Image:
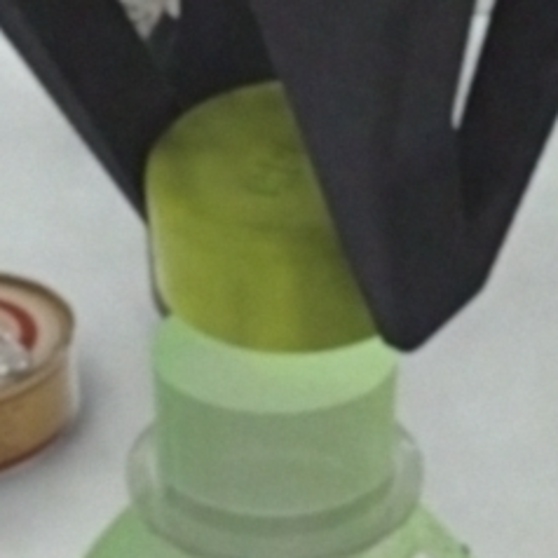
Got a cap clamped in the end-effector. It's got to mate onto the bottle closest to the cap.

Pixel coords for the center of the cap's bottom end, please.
[298, 260]
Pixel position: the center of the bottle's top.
[275, 343]
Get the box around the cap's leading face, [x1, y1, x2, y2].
[156, 179, 440, 354]
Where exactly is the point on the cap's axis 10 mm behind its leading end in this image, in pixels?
[294, 182]
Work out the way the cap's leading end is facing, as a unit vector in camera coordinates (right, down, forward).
[0.02, 0.75, 0.66]
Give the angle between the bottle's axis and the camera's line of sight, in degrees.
59.4
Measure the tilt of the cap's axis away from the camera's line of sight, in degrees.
52.4
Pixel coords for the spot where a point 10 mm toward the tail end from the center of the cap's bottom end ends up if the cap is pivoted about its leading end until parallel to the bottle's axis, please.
[298, 173]
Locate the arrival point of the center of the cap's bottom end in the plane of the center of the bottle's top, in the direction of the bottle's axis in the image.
[298, 306]
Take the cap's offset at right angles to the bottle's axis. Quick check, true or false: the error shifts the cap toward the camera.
False
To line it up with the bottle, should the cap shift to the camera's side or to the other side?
the camera's side
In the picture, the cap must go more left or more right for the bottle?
More left
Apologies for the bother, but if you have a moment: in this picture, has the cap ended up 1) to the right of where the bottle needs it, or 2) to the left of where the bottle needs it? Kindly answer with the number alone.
1
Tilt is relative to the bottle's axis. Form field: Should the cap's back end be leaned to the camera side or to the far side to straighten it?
The back end should be leaned 10.4° to the far side.
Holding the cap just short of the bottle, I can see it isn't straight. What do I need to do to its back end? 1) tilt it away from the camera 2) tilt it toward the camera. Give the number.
1
